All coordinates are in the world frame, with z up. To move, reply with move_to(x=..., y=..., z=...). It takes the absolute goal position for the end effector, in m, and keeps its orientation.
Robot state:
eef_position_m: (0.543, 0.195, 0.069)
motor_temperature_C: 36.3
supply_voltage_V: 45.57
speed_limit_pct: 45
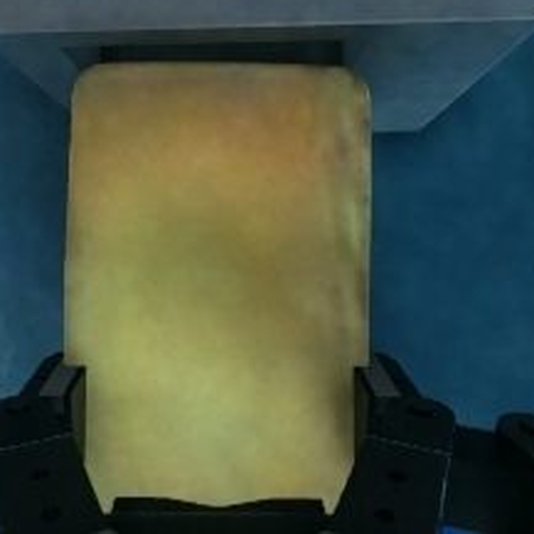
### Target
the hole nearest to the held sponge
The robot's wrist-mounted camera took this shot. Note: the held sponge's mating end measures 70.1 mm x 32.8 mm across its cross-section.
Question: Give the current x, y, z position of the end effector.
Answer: (0.543, 0.195, 0.069)
